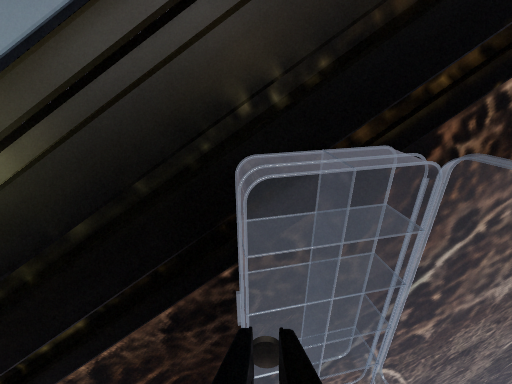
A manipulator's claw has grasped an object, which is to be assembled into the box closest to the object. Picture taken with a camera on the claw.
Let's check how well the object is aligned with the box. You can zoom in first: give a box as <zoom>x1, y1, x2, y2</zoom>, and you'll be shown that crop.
<zoom>140, 154, 370, 384</zoom>
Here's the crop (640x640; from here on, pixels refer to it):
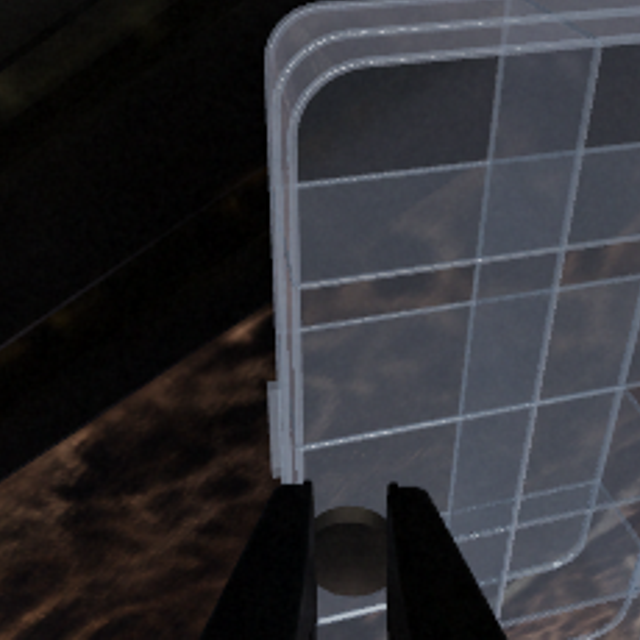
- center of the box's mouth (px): (416, 491)
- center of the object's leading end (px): (351, 535)
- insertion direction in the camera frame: [-0.21, -0.42, 0.88]
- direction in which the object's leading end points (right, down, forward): [0.05, -0.29, 0.96]
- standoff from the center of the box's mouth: 2.2 mm
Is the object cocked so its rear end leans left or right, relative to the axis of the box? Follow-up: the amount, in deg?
left, 13 deg
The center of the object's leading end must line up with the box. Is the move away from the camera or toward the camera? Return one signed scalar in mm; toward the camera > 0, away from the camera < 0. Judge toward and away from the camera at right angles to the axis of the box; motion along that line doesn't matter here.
0.5
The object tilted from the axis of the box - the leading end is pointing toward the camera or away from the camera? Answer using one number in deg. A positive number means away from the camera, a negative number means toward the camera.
12
